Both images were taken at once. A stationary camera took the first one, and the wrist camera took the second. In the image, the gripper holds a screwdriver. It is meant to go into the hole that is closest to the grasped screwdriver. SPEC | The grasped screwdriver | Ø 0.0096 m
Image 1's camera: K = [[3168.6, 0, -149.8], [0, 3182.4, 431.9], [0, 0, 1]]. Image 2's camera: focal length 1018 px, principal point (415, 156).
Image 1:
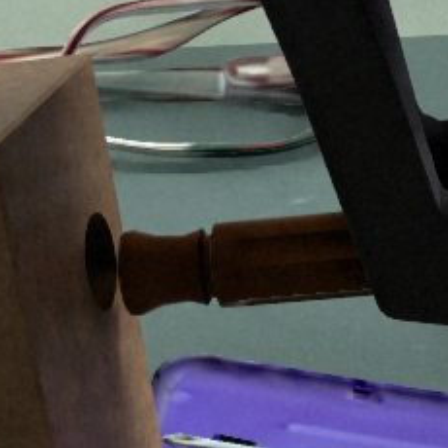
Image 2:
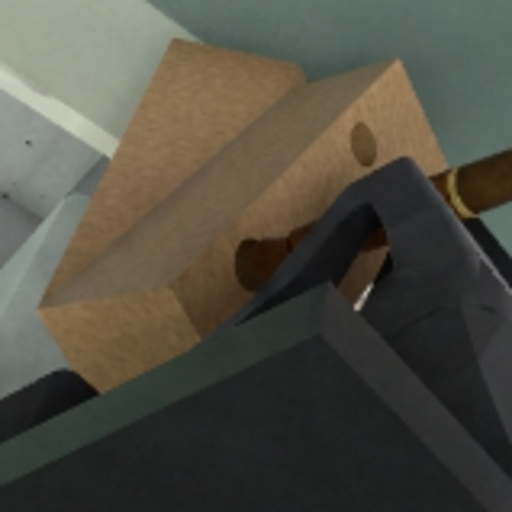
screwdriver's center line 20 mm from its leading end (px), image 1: (304, 258)
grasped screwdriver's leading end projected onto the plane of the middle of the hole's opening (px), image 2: (258, 263)
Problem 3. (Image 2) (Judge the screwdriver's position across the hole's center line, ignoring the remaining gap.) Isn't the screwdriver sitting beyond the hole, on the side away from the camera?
Yes
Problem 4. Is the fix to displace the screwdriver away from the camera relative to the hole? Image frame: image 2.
No
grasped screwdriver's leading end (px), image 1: (125, 273)
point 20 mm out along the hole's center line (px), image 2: (332, 251)
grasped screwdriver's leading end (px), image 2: (268, 261)
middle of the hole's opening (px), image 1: (101, 261)
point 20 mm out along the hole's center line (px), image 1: (274, 244)
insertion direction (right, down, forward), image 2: [-0.84, 0.19, 0.51]
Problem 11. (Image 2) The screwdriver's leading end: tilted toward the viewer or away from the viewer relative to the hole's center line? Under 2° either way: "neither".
neither
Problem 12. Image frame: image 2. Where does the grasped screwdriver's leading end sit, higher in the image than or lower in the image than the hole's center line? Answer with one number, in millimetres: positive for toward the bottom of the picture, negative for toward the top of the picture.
-0.2
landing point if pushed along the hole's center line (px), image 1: (101, 275)
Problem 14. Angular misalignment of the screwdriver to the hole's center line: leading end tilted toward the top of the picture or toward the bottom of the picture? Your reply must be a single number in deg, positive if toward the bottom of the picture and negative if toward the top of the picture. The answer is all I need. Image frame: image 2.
7
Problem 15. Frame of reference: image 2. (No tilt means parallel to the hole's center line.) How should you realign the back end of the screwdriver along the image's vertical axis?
Tilt it down
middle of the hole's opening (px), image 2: (252, 265)
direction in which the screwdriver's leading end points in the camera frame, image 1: [-0.96, 0.07, 0.27]
